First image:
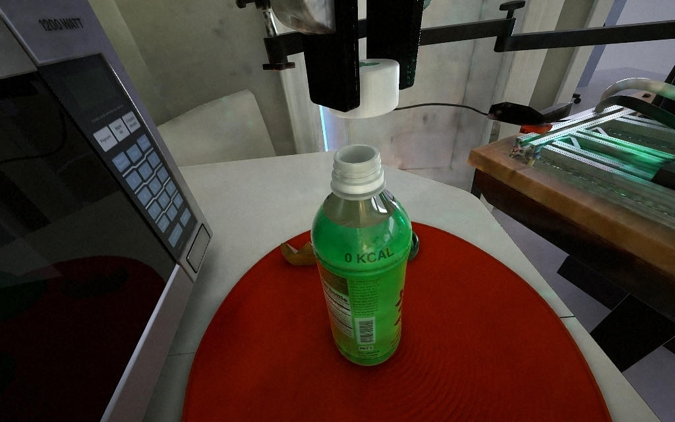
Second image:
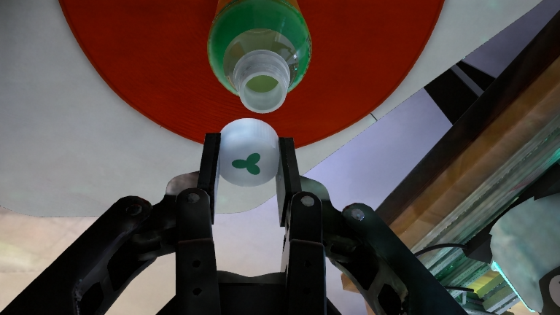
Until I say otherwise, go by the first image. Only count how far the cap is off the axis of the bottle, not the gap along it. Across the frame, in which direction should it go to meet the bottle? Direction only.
left
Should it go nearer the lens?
No
